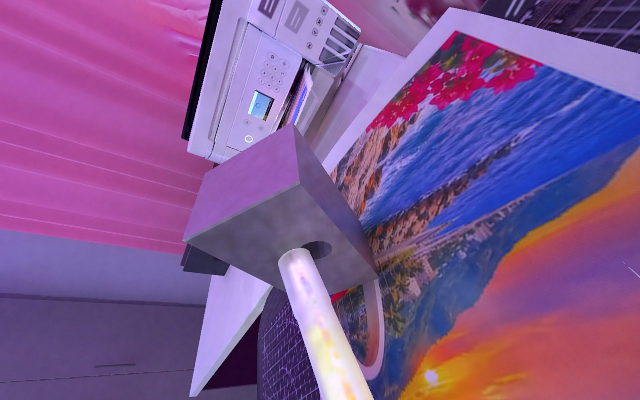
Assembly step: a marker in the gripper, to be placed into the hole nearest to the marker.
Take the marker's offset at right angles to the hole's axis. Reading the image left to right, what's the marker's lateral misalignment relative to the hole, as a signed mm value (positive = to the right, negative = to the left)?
-9.5 mm
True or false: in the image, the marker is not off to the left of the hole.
False
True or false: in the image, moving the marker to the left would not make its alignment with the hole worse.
False
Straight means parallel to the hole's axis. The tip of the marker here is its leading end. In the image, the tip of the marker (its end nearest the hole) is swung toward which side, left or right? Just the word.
left
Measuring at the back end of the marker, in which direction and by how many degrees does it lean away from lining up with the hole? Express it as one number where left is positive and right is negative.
-14.6°
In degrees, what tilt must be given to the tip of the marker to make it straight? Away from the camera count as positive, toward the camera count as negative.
-2.1°
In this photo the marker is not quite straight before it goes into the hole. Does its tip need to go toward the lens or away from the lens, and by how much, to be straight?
Toward the lens, 2.1°
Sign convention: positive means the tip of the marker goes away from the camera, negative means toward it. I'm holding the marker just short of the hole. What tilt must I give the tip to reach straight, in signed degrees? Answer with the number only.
-2.1
